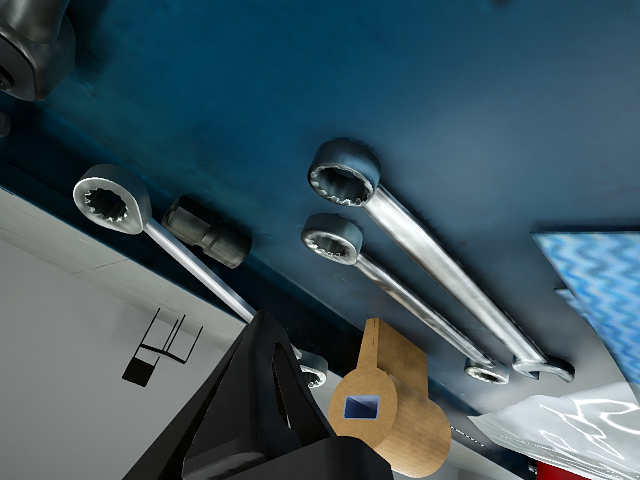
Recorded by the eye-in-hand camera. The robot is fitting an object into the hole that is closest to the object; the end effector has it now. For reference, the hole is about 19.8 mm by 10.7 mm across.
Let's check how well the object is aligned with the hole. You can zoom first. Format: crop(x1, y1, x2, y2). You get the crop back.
crop(240, 310, 410, 480)
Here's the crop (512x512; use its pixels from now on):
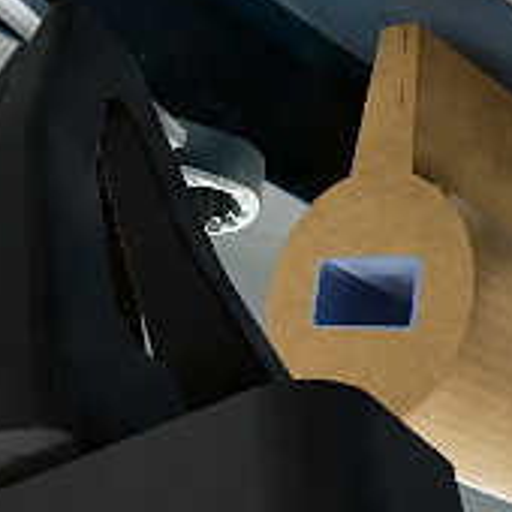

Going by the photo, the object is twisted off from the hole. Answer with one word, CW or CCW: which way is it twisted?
CCW

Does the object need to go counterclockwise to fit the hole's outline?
No

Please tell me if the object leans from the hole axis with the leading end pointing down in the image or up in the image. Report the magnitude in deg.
Down, 9.0°

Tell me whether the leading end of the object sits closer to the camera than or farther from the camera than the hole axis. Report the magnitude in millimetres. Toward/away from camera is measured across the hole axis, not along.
Closer, 0.6 mm
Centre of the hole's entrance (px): (364, 292)
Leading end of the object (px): (236, 209)
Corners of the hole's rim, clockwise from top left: (322, 260), (417, 258), (410, 327), (313, 324)
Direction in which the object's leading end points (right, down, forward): [0.54, 0.65, 0.54]
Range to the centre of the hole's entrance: 22.4 cm
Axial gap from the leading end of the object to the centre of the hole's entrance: 35.5 mm
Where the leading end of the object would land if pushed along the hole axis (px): (372, 281)
